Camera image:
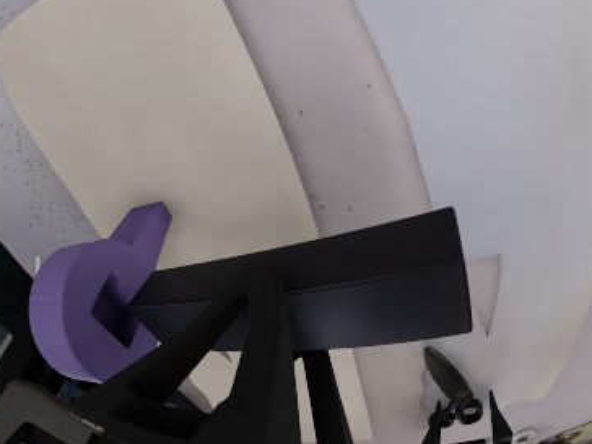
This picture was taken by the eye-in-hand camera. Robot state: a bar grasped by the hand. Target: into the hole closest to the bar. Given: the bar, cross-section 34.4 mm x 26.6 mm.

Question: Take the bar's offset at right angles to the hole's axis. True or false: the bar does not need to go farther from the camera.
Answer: True
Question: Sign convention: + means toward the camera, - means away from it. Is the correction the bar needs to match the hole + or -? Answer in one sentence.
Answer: The correction is +.
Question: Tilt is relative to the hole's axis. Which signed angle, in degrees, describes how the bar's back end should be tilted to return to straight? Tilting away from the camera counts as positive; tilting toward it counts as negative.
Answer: +14°
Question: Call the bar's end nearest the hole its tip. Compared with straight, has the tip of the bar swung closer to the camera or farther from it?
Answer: farther
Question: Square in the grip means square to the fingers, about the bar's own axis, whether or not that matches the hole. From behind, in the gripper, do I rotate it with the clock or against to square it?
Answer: against
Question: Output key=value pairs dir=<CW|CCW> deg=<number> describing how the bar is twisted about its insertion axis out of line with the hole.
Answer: dir=CW deg=7
